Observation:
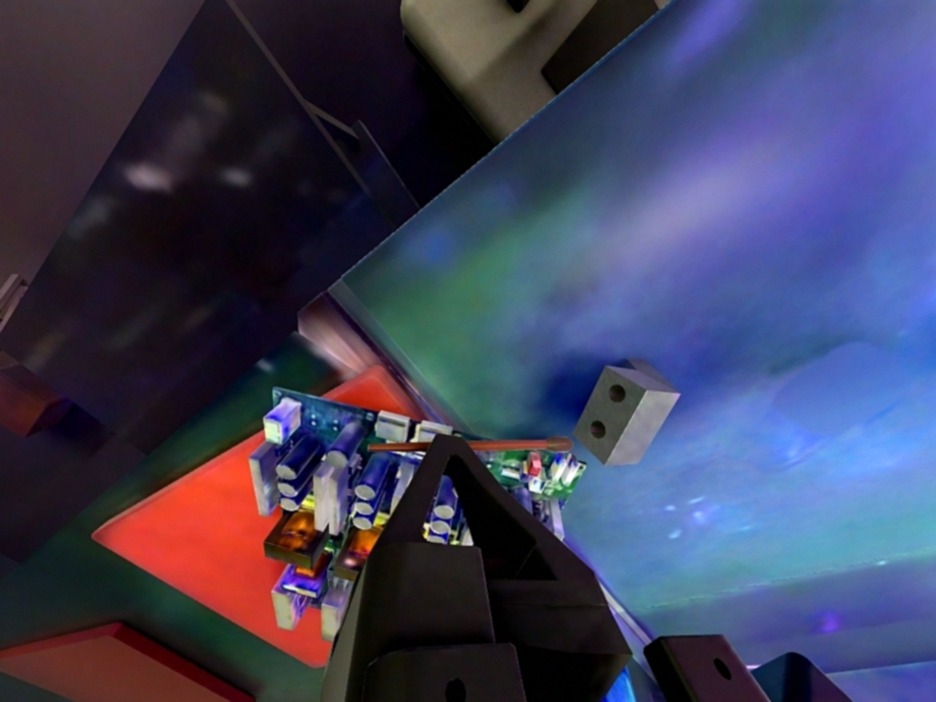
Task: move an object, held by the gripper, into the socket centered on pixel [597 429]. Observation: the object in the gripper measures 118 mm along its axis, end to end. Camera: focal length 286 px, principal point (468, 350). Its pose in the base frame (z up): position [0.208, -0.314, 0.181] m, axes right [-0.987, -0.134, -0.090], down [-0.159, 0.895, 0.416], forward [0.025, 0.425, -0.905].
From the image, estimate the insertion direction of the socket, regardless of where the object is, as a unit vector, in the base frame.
[-0.88, 0.18, -0.43]
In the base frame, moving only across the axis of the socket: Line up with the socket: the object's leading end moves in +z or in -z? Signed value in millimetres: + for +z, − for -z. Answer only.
-8.8
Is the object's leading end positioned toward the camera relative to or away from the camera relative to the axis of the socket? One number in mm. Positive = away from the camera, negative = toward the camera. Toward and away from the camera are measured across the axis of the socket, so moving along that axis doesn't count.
-4.8
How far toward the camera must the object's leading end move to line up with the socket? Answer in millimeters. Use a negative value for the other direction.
-4.8
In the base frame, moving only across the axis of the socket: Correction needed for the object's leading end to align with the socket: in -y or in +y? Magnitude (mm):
3.3 mm -y
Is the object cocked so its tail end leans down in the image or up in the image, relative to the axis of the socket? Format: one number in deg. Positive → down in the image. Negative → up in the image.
0
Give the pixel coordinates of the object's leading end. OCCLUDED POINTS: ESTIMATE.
(570, 444)
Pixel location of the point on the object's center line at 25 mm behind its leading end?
(538, 444)
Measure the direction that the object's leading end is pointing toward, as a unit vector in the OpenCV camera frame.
[0.89, 0.13, 0.44]
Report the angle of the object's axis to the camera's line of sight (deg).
44
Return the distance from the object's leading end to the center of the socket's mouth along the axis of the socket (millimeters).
32.4
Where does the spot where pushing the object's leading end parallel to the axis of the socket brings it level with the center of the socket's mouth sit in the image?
(606, 443)
